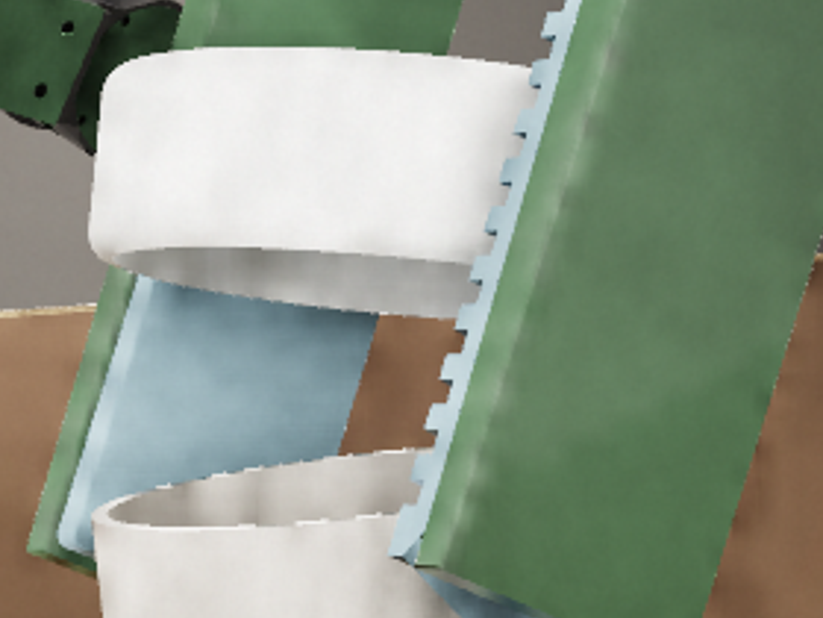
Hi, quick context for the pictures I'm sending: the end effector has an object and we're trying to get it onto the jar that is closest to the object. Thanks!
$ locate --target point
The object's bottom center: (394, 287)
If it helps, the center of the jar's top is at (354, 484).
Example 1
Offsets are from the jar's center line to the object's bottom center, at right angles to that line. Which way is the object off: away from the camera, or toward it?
away
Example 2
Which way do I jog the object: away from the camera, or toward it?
toward
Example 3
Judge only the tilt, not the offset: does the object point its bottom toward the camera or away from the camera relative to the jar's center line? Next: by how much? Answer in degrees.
toward, 10 degrees
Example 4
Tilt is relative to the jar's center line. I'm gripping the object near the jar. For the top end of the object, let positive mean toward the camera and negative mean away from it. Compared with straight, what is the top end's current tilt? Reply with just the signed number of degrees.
-10
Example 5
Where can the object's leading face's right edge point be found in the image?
(703, 314)
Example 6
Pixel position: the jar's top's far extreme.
(352, 454)
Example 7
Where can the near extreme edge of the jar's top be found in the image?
(356, 518)
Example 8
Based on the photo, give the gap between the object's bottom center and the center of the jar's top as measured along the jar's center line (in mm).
15.2 mm
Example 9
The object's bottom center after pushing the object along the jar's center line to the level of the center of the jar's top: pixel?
(415, 471)
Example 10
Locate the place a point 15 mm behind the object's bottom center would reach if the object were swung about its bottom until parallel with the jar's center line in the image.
(373, 104)
